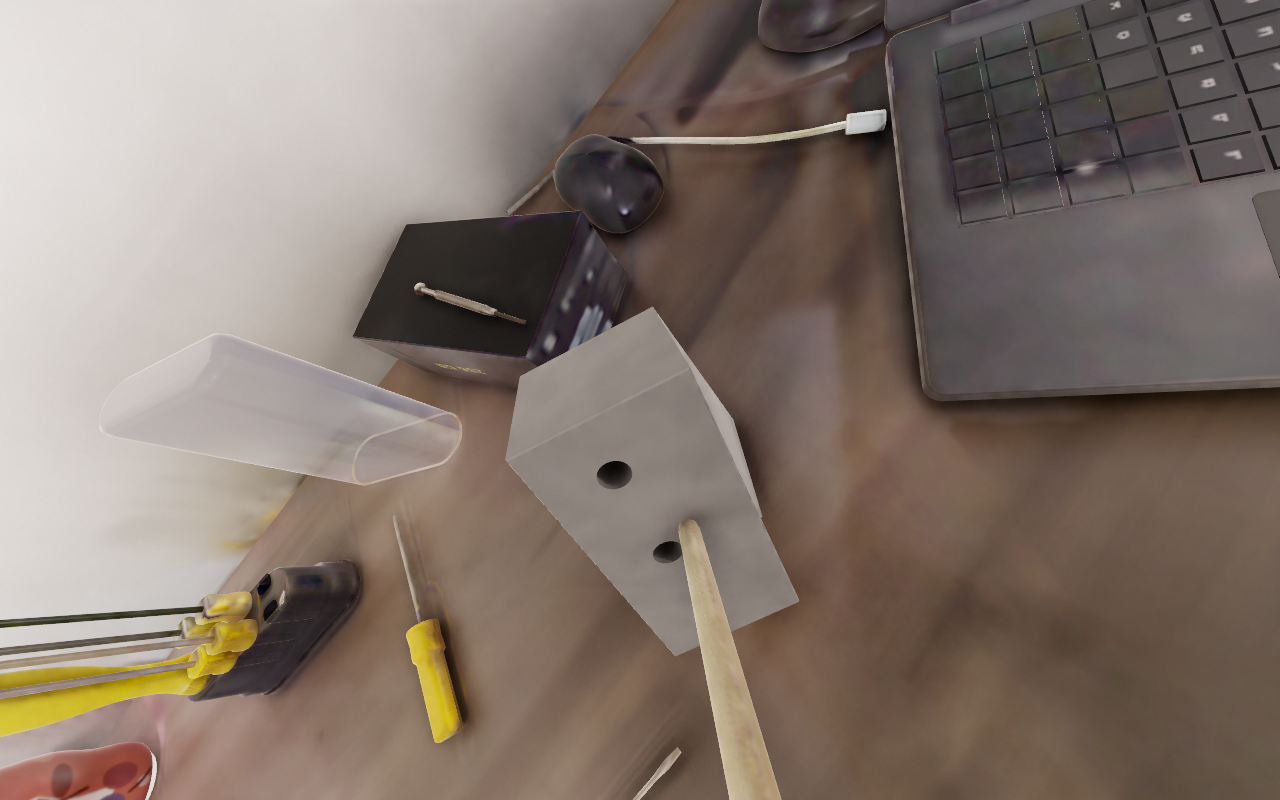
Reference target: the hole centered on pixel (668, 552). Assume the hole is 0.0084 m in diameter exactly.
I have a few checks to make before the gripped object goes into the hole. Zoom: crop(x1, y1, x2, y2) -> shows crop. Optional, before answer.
crop(600, 440, 770, 610)
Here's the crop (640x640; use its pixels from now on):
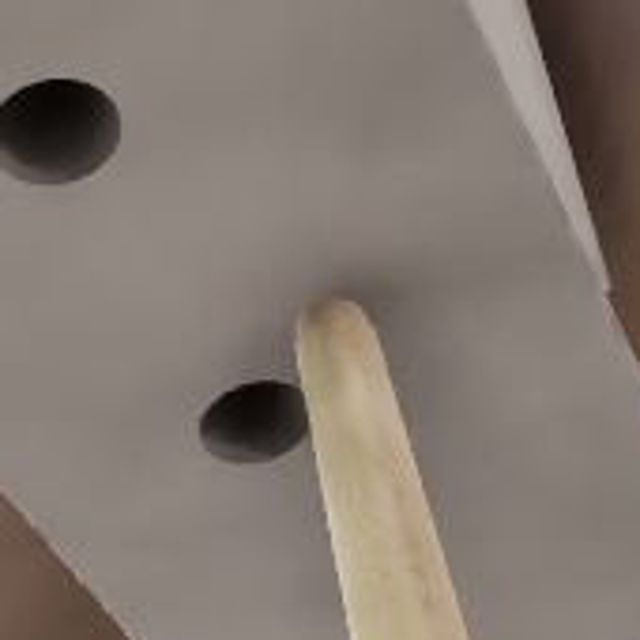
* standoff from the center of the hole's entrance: 0.5 mm
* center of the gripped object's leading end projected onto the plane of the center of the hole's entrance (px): (327, 309)
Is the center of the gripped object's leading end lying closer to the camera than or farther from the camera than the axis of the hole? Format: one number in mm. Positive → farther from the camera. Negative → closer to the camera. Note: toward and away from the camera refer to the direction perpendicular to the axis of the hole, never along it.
-8.9
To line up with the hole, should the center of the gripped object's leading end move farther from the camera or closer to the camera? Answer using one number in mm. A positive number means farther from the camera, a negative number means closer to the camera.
8.9
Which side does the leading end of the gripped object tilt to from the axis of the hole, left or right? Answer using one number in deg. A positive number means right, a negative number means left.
4
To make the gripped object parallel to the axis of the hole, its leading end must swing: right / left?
left
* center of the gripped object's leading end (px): (329, 315)
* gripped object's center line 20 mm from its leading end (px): (392, 573)
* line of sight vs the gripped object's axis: 47°
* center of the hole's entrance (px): (256, 423)
